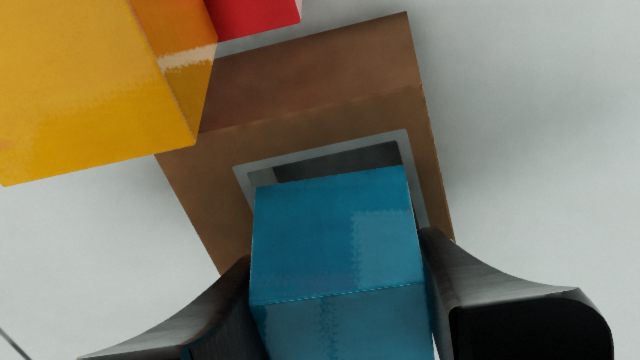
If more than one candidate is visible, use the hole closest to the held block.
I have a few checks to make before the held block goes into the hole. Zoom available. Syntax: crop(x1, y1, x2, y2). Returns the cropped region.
crop(170, 20, 510, 360)
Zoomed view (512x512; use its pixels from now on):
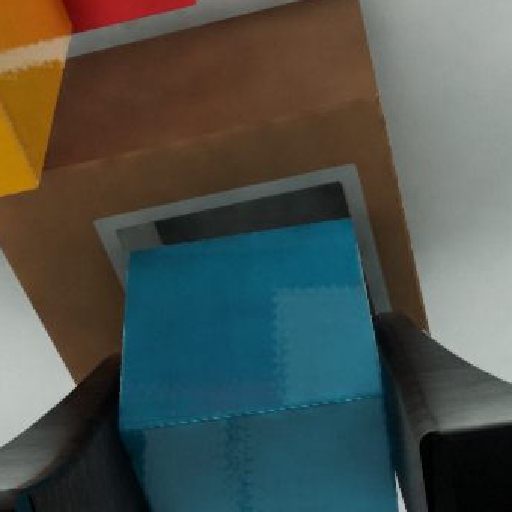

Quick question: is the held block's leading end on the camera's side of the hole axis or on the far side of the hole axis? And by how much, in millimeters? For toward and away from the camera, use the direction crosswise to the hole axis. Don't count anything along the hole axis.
3.5 mm to the far side

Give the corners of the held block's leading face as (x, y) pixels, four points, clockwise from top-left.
(127, 250), (352, 215), (371, 366), (174, 394)

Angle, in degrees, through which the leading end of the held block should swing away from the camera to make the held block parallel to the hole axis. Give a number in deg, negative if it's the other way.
1

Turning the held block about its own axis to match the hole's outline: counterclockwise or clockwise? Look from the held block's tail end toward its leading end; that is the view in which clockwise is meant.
Counterclockwise

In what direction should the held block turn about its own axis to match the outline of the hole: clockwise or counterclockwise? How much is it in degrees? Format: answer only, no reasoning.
5° counterclockwise

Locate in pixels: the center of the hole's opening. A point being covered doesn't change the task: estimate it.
(254, 288)

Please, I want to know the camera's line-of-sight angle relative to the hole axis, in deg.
43

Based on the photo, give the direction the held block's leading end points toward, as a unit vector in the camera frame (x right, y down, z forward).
[-0.03, -0.66, 0.75]

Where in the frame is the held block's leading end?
(256, 311)

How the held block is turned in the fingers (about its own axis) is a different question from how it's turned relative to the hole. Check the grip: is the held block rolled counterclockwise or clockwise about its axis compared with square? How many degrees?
0°

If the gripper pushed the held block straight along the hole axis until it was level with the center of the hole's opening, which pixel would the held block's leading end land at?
(256, 302)

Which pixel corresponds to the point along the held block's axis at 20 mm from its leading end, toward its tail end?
(262, 395)
